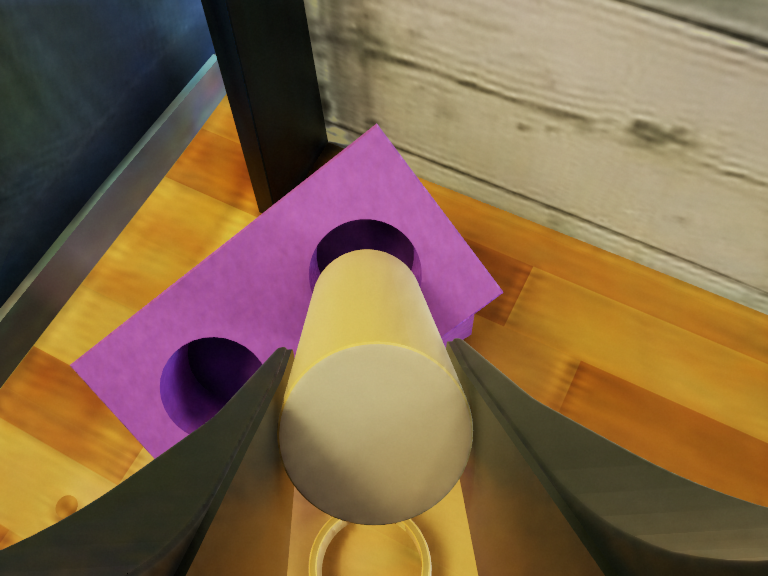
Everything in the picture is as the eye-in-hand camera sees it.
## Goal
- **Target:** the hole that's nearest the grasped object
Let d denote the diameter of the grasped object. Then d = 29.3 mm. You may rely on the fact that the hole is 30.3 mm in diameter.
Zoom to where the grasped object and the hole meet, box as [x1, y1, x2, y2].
[240, 170, 560, 490]
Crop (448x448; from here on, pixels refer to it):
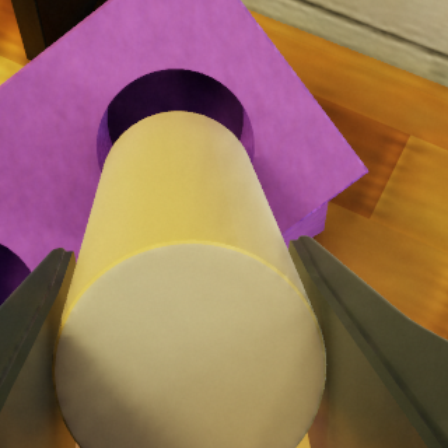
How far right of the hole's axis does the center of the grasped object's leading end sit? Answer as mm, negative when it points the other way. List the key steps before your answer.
Leading end at [177, 186], hole at [175, 147]
Gap along the axis ≈ 1.9 mm
Pushed straight in, it lands at [177, 184]
Its miss has a component of 2.0 px right
Scale that way ≈ 5.2 px/mm
Offset = 2.0 / 5.2 = 0.4 mm
Final answer: 0.4
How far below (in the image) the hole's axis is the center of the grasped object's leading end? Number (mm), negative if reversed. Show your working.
Leading end at [177, 186], hole at [175, 147]
Gap along the axis ≈ 1.9 mm
Pushed straight in, it lands at [177, 184]
Its miss has a component of 36.5 px down in the image
Scale that way ≈ 5.09 px/mm
Offset = 36.5 / 5.09 = 7.2 mm
Final answer: 7.2
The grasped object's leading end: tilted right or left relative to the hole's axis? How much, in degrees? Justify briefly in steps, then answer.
Leading end at [177, 186]
50 mm back along its center line: [182, 262]
If it were straight, that would be at [178, 264]
The difference has a component of 3.8 px right
At about 6.94 px/mm, that's 3.8 / 6.94 = 0.5 mm
Its rear end leans asin(0.5 / 50) = 1° that way, so its leading end points left
Final answer: Left, 1°
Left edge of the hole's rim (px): [96, 148]
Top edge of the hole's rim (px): [175, 68]
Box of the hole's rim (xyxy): [97, 69, 254, 223]
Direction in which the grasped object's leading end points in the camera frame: [-0.04, -0.20, 0.98]
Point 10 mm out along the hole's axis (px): [175, 158]
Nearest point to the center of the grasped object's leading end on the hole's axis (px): [175, 149]
